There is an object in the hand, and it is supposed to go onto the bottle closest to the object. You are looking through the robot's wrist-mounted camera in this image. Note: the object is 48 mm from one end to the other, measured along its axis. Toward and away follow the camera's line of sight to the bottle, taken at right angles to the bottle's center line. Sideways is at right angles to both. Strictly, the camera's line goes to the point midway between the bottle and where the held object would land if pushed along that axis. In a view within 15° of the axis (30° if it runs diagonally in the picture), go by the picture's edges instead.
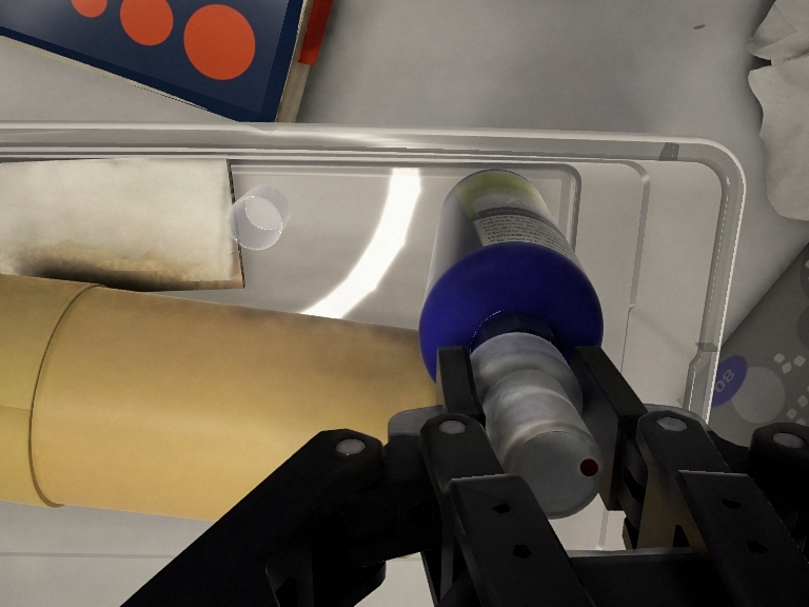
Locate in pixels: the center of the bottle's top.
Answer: (522, 369)
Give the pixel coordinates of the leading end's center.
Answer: (514, 386)
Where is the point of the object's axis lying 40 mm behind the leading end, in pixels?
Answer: (553, 454)
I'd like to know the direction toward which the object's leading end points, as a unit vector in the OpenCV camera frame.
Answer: [-0.03, -0.21, 0.98]
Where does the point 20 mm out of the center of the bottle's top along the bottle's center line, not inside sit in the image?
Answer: (536, 406)
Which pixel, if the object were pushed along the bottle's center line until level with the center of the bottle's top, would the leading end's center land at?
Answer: (513, 382)
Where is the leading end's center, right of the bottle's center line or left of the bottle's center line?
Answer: Left
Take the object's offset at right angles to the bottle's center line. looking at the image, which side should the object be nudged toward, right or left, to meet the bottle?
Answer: right
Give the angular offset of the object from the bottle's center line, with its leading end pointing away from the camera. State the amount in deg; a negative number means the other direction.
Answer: 6
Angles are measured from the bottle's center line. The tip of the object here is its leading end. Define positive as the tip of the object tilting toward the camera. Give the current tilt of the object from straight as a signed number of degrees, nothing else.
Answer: -6
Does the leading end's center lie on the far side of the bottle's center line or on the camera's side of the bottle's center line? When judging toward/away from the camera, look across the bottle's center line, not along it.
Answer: Far side
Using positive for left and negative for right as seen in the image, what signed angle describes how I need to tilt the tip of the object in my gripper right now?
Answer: -4°
